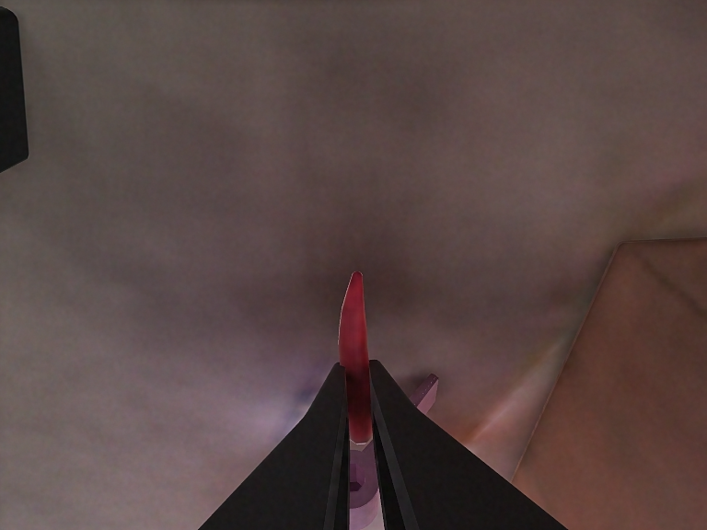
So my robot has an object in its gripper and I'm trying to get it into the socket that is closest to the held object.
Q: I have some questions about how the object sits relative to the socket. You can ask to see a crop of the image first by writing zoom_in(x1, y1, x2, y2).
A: zoom_in(250, 310, 470, 530)
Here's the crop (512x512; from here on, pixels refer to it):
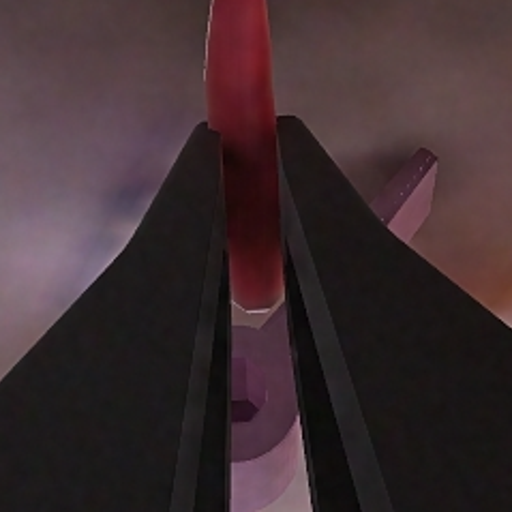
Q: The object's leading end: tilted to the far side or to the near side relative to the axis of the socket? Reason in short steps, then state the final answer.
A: Leading end at (257, 302)
30 mm back along its center line: (246, 130)
If it were straight, that would be at (252, 166)
The difference has a component of 39.7 px to the far side
At about 6.63 px/mm, that's 39.7 / 6.63 = 6.0 mm
Its rear end leans asin(6.0 / 30) = 12° that way, so its leading end points to the near side
Answer: near side
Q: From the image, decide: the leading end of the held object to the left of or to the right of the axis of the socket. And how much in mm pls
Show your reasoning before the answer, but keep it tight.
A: Leading end at (257, 302), socket at (234, 389)
Gap along the axis ≈ 31.1 mm
Pushed straight in, it lands at (261, 407)
Its miss has a component of 25.3 px right
Scale that way ≈ 6.16 px/mm
Offset = 25.3 / 6.16 = 4.1 mm
Answer: 4.1 mm right
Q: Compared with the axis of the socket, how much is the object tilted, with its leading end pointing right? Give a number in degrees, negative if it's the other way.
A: 1
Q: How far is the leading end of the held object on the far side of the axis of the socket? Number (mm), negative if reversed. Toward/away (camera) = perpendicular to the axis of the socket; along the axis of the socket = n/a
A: -3.1
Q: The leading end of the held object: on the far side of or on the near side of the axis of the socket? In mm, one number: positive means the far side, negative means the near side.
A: -3.1
